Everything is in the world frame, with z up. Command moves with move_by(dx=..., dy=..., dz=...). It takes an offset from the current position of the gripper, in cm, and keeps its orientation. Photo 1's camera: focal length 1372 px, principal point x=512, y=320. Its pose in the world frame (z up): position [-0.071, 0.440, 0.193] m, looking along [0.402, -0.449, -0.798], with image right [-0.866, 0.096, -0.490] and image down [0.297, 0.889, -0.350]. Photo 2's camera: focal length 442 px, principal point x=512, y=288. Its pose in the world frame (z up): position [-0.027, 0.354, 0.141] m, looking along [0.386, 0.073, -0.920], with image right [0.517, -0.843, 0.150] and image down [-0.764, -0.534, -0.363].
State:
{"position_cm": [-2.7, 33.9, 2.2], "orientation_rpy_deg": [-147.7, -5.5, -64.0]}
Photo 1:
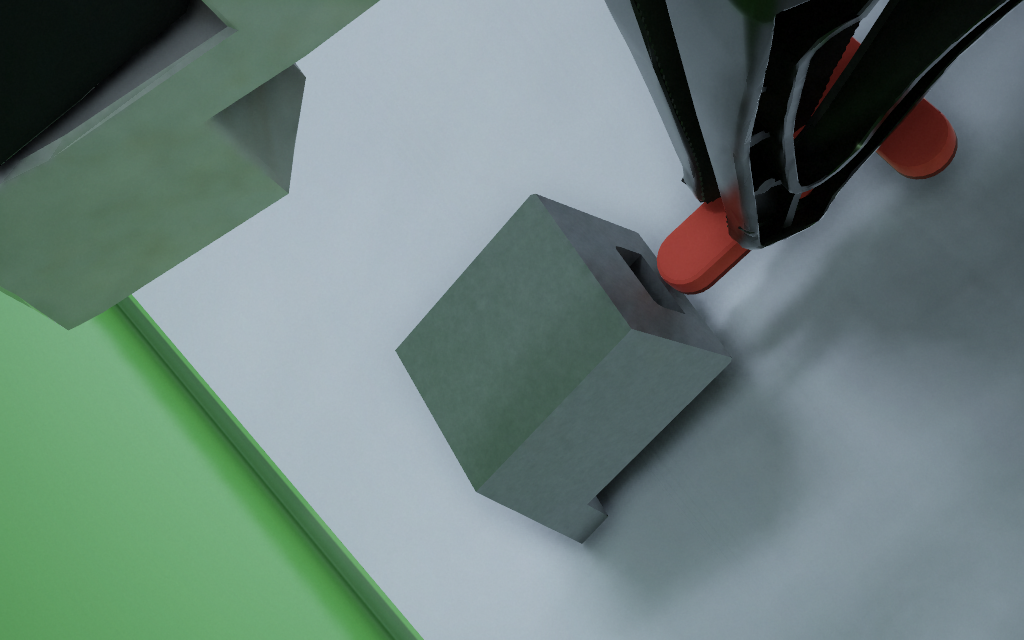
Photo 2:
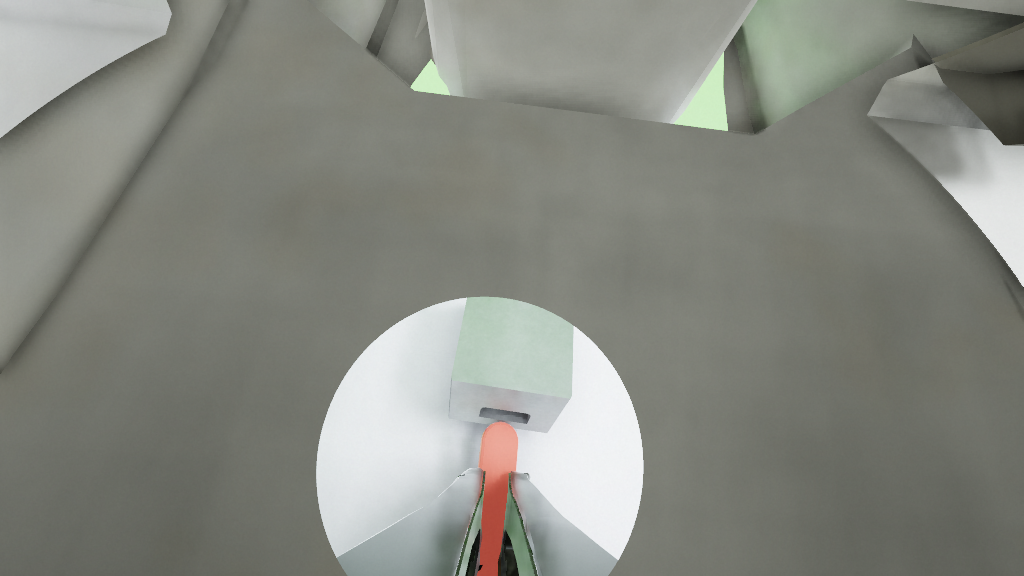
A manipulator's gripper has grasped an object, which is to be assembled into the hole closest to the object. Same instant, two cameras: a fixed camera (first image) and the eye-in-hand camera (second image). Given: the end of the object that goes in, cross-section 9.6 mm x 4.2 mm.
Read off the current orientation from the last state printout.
[-147.7, -5.5, -64.0]
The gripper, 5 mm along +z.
move_by(dx=0.0, dy=0.0, dz=0.5)
